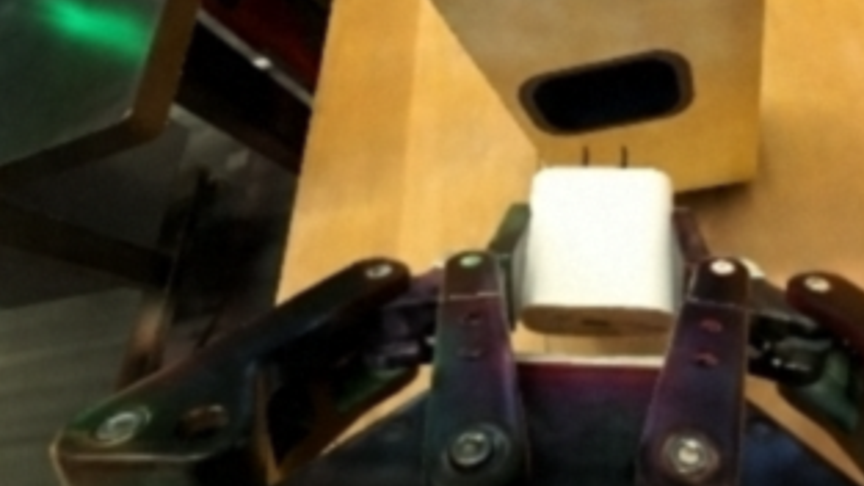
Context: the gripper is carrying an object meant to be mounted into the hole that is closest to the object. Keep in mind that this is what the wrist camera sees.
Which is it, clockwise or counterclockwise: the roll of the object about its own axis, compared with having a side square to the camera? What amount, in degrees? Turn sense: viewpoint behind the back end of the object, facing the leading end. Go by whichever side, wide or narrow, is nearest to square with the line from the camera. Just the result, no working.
Counterclockwise, 5°
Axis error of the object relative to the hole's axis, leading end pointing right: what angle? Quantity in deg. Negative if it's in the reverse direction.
7
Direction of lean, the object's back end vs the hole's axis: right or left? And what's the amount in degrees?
Left, 7°
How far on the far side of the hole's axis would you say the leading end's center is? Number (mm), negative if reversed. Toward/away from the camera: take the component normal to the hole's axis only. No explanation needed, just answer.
6
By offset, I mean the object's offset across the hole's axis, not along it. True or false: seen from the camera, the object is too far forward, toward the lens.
False
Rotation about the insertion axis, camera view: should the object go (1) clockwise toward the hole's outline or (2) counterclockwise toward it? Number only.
2
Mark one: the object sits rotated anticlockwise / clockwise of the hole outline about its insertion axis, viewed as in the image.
clockwise
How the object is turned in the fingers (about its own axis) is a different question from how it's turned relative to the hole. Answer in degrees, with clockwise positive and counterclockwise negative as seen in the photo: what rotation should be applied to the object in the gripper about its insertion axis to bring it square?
+3°
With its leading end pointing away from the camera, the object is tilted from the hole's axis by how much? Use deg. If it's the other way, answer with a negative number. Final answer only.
6
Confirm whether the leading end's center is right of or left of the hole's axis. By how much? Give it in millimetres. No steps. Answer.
Left, 2 mm
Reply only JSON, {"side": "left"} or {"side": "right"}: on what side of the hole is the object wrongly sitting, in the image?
{"side": "left"}
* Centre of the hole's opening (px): [607, 98]
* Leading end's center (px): [605, 149]
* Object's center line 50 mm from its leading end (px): [597, 296]
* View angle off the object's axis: 54°
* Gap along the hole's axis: 16 mm
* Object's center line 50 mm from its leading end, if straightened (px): [618, 301]
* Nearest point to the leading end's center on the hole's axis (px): [611, 139]
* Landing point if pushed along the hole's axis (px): [601, 109]
